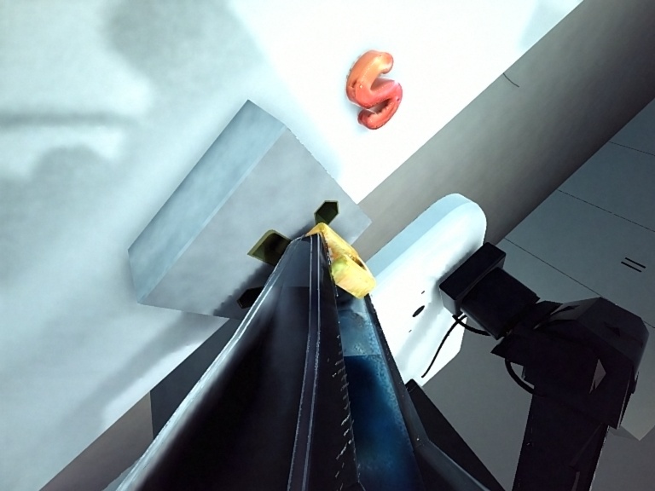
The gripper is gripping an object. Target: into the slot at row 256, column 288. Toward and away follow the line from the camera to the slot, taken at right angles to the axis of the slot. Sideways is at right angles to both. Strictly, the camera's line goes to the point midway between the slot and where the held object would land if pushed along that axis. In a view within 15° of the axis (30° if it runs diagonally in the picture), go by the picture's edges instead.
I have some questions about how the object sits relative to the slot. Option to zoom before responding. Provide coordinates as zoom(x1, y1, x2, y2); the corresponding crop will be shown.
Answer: zoom(190, 140, 400, 350)
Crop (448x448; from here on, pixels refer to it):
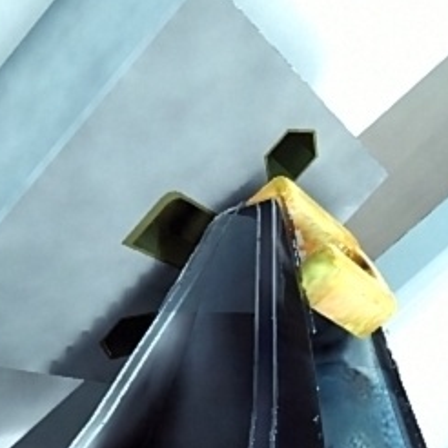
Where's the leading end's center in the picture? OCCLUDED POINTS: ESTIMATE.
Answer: (300, 215)
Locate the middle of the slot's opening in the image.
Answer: (210, 248)
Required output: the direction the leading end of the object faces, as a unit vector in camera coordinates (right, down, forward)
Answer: [-0.41, -0.64, 0.65]
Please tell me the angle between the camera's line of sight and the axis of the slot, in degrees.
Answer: 50°
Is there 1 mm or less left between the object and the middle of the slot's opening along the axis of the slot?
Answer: No
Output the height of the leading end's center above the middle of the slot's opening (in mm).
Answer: 7 mm
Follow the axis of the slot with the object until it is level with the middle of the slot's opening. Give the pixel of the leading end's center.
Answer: (278, 193)
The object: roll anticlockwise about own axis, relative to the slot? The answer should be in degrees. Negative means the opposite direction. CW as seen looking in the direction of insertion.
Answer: -1
